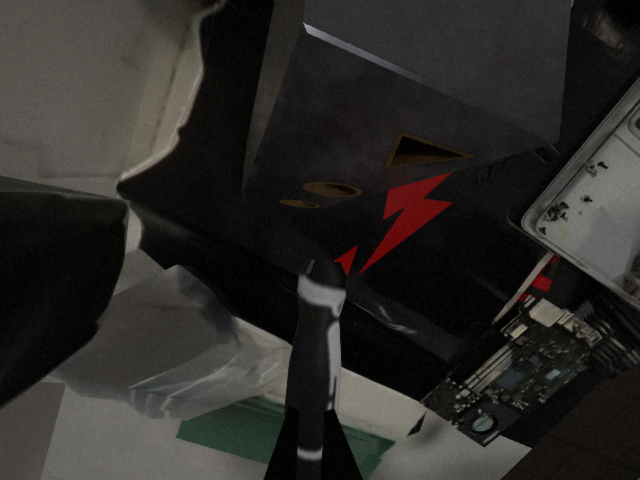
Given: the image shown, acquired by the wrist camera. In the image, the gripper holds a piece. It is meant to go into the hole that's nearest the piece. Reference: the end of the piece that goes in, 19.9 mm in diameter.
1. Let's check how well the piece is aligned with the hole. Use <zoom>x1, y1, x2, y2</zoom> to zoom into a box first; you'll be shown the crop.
<zoom>100, 90, 490, 480</zoom>
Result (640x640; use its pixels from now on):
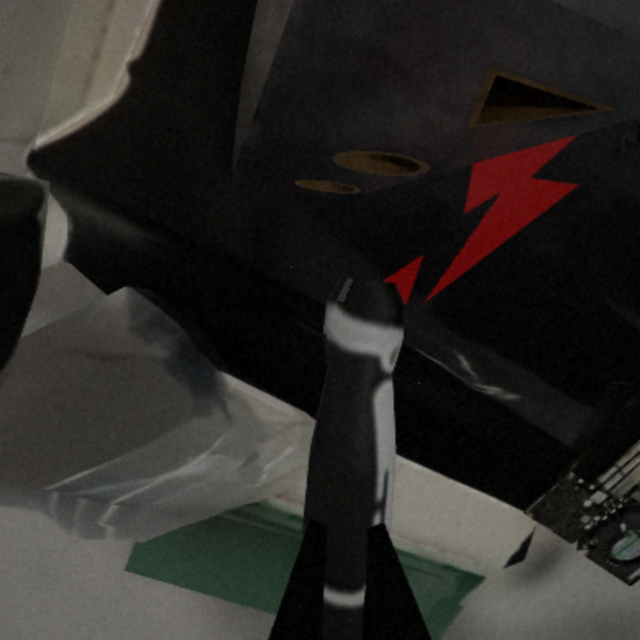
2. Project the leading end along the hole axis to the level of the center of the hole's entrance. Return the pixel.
(380, 156)
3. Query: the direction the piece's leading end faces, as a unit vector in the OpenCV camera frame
[0.09, -0.99, 0.12]
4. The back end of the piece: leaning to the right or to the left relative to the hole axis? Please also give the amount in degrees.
right, 1 degree
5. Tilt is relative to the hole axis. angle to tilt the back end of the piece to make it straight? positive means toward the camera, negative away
-6°
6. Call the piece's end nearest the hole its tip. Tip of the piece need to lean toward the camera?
Yes
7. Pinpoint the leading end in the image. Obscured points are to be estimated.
(367, 280)
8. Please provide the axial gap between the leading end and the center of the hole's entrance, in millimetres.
32 mm
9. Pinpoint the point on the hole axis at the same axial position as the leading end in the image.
(368, 278)
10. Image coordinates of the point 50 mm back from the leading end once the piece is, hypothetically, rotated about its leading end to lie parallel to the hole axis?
(347, 477)
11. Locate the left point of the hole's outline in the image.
(341, 160)
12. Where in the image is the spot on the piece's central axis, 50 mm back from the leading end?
(349, 489)
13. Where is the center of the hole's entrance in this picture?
(380, 164)
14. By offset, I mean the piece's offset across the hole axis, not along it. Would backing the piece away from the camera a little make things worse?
No
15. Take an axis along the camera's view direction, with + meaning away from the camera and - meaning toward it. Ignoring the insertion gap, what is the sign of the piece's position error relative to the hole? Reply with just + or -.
-
